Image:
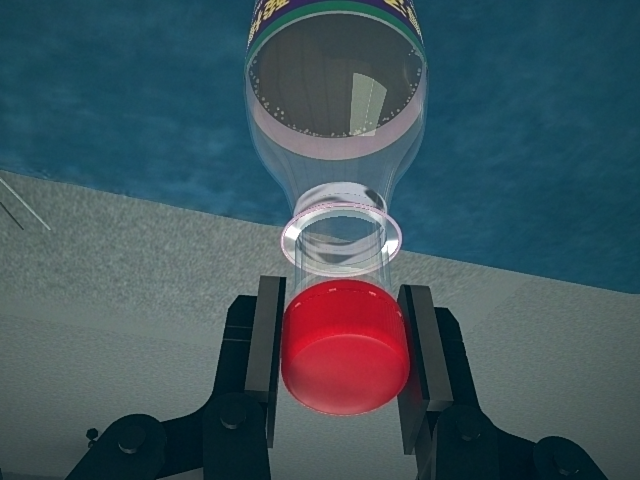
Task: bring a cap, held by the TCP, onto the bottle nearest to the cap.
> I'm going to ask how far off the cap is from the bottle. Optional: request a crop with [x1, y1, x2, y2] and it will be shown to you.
[230, 230, 450, 450]
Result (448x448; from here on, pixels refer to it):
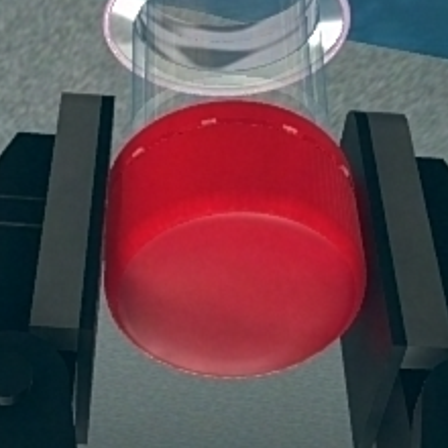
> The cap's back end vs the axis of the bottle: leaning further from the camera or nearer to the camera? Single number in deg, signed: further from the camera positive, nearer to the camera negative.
-18
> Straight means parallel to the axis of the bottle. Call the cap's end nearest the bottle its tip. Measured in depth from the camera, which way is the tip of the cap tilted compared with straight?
Away from the camera
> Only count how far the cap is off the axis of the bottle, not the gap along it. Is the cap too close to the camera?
No.
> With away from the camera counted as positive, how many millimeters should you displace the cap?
-3.1 mm
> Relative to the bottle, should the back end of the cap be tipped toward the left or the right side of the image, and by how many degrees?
Toward the left side, 2 degrees
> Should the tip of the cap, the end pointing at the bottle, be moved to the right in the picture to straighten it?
Yes
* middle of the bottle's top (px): [230, 132]
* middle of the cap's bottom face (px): [229, 195]
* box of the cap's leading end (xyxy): [106, 99, 352, 281]
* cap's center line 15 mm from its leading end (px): [235, 287]
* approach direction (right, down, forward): [0.00, -0.79, 0.61]
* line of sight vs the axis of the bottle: 58°
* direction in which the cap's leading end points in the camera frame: [-0.02, -0.57, 0.82]
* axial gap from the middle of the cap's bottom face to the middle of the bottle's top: 0.73 cm
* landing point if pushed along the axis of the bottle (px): [227, 145]
